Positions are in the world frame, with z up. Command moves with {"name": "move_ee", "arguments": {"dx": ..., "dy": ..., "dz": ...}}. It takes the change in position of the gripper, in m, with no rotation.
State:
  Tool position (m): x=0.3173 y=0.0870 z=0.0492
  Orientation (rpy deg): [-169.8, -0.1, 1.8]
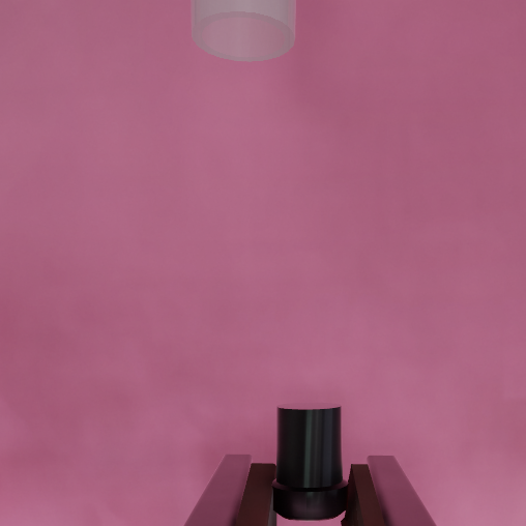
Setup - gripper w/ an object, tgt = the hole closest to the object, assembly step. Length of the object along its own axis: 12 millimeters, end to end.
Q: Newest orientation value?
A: [-169.8, -0.1, 1.8]
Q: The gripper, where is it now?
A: x=0.3173 y=0.0870 z=0.0492
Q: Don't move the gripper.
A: {"name": "move_ee", "arguments": {"dx": 0.0000, "dy": 0.0000, "dz": 0.0000}}
